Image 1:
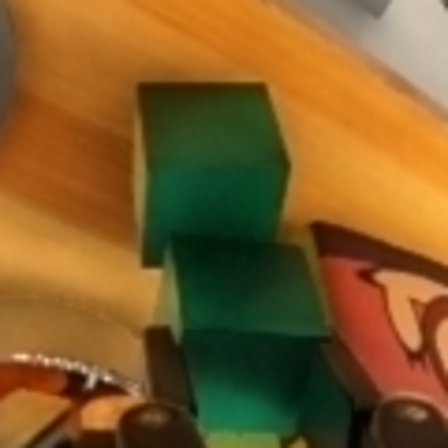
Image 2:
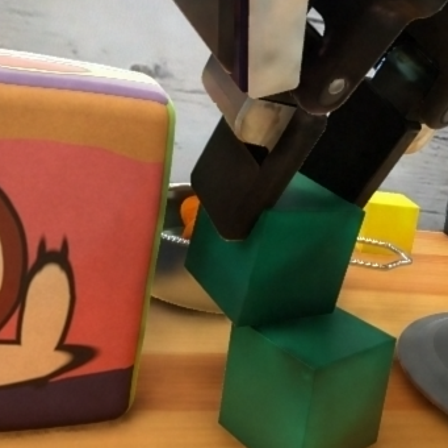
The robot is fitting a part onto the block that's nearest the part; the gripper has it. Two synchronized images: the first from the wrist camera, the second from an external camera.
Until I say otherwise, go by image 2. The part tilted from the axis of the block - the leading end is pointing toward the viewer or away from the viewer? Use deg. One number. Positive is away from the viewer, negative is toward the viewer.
5.6
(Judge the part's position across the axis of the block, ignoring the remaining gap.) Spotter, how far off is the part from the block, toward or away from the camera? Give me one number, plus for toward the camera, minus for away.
-10.3 mm
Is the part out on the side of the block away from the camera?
Yes
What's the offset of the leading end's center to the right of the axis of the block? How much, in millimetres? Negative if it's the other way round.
-15.8
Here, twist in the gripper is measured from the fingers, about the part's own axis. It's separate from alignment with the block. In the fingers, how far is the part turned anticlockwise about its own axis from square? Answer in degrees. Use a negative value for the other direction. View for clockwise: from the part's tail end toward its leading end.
-6.4
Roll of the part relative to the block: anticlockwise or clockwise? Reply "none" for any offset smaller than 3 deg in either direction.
Clockwise
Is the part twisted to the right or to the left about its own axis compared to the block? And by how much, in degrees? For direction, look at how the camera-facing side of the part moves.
6.9 deg left
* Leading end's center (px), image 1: (223, 289)
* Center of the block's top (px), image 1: (213, 220)
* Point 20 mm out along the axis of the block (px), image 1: (226, 294)
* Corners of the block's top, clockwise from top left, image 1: (145, 167), (293, 166), (272, 267), (140, 270)
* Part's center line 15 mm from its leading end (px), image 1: (232, 336)
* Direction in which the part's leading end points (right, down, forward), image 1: [-0.03, -0.65, 0.76]
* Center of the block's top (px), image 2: (315, 326)
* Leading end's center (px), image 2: (258, 290)
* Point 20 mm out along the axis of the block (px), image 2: (328, 249)
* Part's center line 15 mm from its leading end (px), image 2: (272, 238)
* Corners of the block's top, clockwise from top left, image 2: (231, 315), (316, 294), (398, 337), (315, 369)
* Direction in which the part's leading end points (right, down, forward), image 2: [-0.29, 0.92, 0.25]
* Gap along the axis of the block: 3.1 mm
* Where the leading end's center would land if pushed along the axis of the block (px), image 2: (256, 301)
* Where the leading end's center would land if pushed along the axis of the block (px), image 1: (222, 279)
